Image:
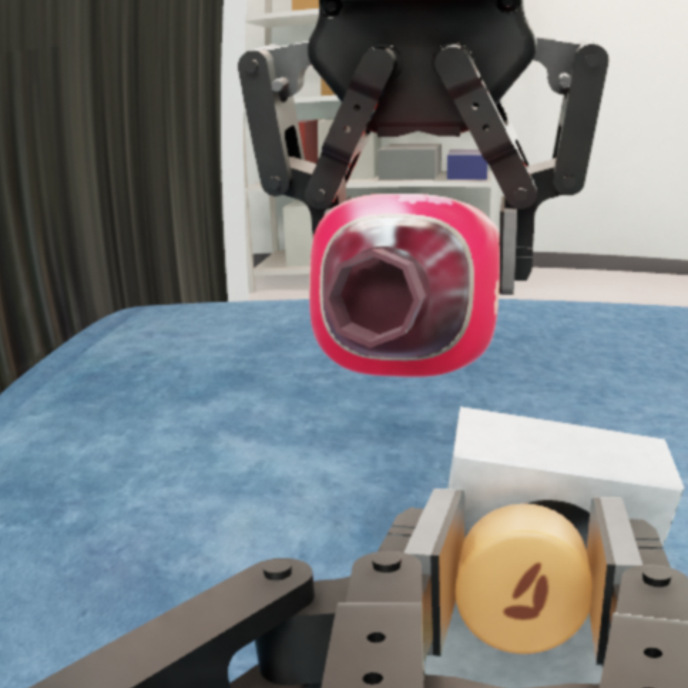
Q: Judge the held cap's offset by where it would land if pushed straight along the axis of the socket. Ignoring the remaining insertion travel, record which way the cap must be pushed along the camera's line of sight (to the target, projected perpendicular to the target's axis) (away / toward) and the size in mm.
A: Away, 2 mm

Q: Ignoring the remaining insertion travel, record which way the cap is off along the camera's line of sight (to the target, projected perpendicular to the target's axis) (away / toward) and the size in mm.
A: Toward, 2 mm

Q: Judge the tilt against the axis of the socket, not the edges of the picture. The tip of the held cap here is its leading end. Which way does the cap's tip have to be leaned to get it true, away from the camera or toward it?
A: Toward

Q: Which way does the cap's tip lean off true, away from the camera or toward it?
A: Away

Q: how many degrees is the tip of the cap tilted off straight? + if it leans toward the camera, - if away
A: -15.6°

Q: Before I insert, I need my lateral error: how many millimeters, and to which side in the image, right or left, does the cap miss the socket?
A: 5 mm, left

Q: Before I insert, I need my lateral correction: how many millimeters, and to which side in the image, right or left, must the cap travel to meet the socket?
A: 5 mm, right

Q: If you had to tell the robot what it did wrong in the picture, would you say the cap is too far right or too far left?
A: I'd say it's too far left.
